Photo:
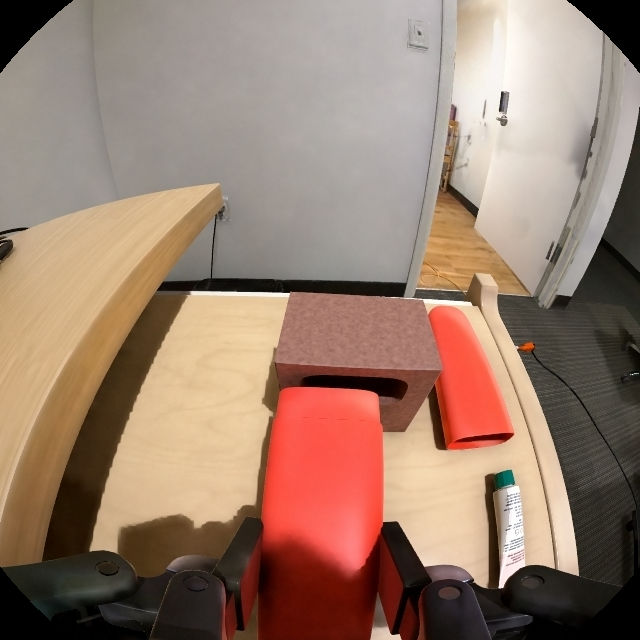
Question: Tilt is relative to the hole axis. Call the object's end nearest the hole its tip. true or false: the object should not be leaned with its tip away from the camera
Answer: false

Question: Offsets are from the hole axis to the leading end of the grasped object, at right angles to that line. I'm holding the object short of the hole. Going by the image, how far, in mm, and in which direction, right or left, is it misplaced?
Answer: 10.2 mm, left

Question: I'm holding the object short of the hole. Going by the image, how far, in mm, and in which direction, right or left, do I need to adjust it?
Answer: 10.2 mm, right

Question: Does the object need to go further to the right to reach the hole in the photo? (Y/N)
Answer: Y
